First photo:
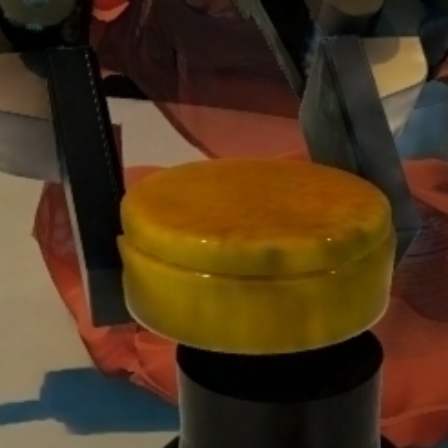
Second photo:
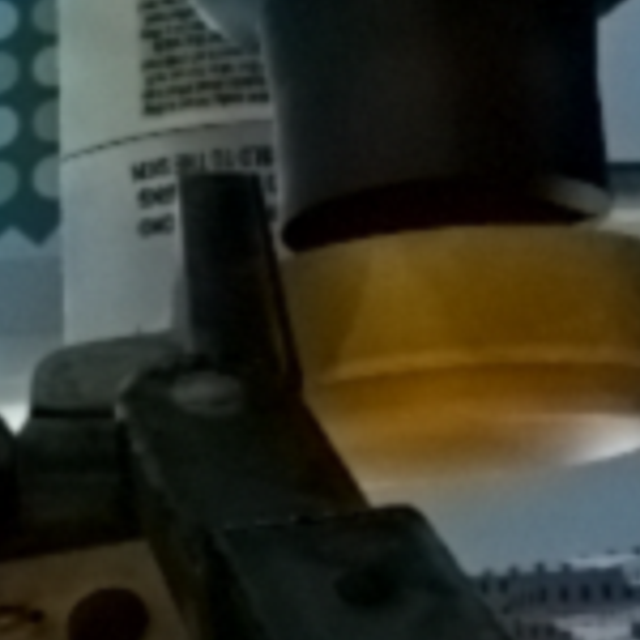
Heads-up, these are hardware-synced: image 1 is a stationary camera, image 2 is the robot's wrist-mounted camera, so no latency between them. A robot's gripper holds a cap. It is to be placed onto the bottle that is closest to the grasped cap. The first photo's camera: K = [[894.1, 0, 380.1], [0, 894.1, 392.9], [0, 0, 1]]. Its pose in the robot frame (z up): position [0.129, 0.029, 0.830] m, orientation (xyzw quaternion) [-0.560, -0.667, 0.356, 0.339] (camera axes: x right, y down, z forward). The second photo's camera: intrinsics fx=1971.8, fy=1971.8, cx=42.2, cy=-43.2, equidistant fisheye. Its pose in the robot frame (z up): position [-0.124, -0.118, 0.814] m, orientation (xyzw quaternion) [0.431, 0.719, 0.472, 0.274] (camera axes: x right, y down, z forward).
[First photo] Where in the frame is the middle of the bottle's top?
[280, 349]
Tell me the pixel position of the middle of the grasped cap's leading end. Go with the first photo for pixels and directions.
[259, 291]
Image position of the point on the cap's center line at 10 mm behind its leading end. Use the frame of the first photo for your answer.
[258, 229]
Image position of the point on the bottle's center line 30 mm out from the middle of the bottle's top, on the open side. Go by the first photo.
[279, 154]
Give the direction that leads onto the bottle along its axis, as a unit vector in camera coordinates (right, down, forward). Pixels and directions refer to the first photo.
[-0.05, 0.85, 0.52]
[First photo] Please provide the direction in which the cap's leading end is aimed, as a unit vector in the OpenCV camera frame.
[-0.06, 0.85, 0.52]
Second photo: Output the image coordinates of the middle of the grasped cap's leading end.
[446, 285]
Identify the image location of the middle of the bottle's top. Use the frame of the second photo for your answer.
[446, 226]
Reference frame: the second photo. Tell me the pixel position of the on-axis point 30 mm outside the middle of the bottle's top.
[469, 544]
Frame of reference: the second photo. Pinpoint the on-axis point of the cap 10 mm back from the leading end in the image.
[454, 394]
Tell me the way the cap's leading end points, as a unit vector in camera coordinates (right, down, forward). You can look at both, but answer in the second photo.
[-0.02, -0.92, 0.40]
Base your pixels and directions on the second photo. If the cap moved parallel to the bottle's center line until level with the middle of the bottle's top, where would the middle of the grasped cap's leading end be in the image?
[440, 208]
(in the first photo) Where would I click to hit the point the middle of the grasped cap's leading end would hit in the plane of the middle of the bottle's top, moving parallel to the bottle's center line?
[260, 333]
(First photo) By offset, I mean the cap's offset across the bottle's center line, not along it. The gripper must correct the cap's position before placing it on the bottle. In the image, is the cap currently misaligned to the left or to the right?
To the left
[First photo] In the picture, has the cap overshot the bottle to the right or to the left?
It has overshot to the left.
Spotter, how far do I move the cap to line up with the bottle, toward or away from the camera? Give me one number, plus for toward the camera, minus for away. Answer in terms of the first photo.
+5.3 mm
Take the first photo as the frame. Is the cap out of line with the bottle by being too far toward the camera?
No
